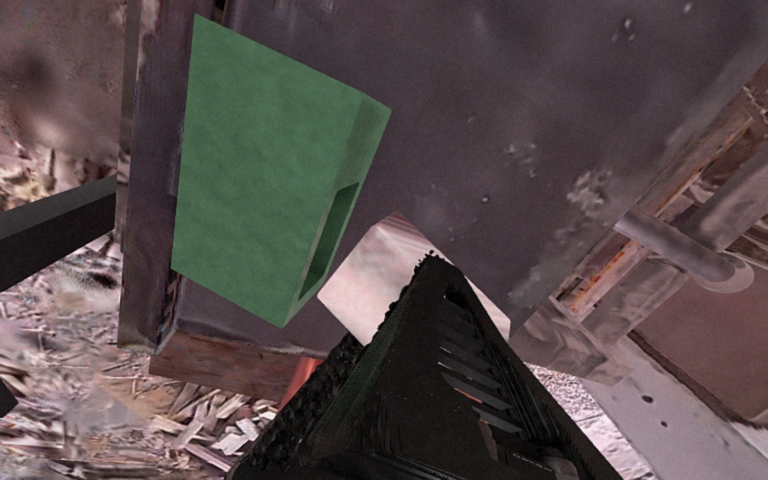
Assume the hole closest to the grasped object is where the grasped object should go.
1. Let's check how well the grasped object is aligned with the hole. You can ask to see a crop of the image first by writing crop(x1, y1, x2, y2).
crop(220, 110, 470, 360)
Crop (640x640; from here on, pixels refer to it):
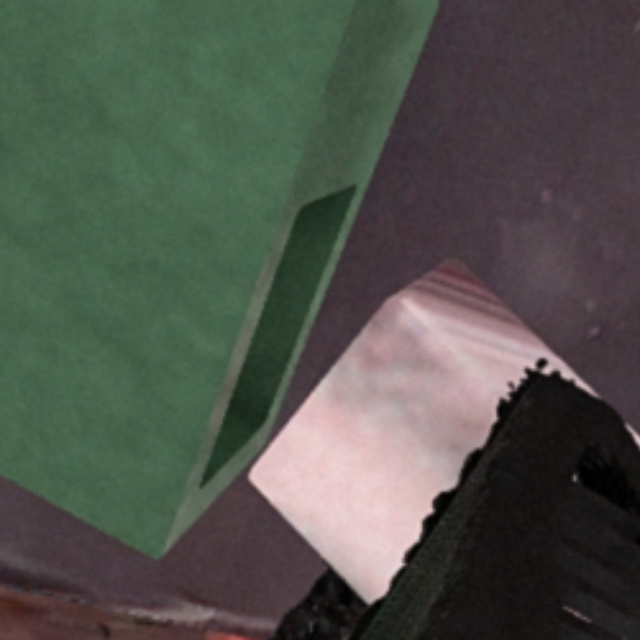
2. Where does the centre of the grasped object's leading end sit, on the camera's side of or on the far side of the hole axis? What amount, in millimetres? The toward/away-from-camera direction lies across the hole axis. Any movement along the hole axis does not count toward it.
camera's side, 0.7 mm
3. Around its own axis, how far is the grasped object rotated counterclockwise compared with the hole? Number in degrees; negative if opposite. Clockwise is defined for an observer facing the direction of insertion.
11
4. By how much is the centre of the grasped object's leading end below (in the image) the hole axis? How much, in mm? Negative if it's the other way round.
0.0
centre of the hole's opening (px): (278, 336)
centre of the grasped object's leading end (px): (343, 370)
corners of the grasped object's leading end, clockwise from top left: (386, 296), (455, 251), (315, 418), (241, 477)
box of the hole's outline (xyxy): [196, 182, 358, 493]
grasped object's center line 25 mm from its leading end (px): (441, 469)
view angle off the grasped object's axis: 83°
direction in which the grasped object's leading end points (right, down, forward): [-0.71, -0.70, 0.08]
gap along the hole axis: 13.6 mm
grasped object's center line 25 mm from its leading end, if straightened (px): (466, 434)
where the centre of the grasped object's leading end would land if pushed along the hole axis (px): (277, 336)
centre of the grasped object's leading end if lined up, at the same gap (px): (343, 370)
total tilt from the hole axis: 18°
